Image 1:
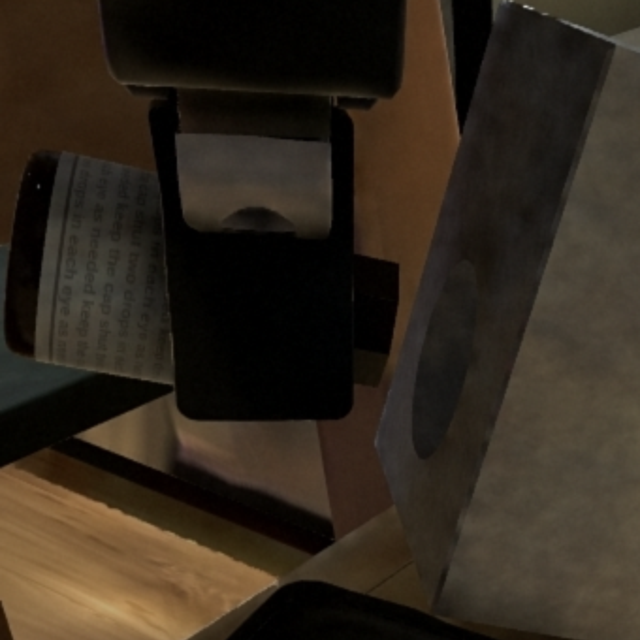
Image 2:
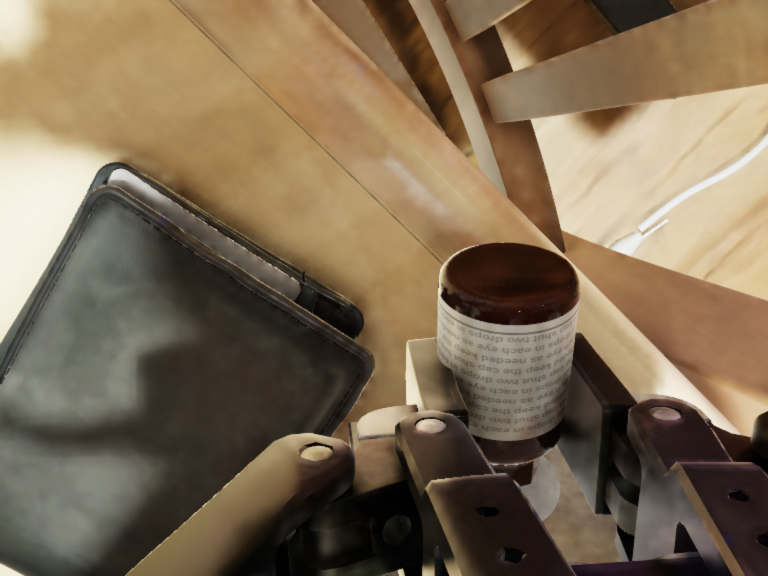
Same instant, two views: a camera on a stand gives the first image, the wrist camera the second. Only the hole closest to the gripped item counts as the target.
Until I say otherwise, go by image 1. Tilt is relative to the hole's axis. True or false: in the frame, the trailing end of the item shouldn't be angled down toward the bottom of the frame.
True
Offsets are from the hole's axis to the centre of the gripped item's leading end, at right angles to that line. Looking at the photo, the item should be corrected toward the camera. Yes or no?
No
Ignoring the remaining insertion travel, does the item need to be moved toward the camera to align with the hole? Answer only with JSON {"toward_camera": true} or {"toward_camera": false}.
{"toward_camera": false}
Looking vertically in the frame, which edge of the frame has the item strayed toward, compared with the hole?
The top edge
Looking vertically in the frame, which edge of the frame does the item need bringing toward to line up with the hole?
The bottom edge
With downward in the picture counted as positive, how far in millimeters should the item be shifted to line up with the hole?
+3 mm
